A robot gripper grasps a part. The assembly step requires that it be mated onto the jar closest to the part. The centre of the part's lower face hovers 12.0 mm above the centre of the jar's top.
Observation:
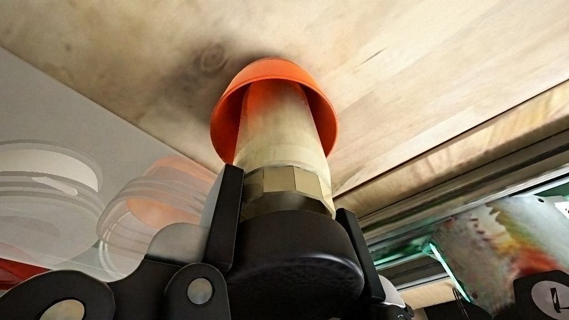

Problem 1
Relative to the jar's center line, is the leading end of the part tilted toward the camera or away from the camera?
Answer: away

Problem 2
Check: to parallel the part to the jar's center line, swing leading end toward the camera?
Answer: yes

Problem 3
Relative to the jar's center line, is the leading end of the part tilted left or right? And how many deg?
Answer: left, 3 degrees

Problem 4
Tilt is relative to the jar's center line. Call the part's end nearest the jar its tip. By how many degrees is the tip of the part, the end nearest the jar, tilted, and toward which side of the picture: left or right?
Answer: 3° to the left

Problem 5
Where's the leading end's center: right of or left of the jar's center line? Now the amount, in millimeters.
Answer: 0 mm

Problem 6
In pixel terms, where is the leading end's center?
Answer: [283, 255]

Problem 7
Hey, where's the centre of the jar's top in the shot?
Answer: [282, 225]

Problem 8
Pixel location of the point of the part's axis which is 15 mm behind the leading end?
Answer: [287, 300]

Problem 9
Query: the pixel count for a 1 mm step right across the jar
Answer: 2.5

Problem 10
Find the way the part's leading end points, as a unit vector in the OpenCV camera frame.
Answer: [-0.10, -0.57, 0.82]

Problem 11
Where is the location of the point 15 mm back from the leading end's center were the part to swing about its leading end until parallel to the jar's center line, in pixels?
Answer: [285, 303]

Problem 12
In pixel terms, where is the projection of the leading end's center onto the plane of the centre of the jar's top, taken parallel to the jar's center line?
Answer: [281, 226]
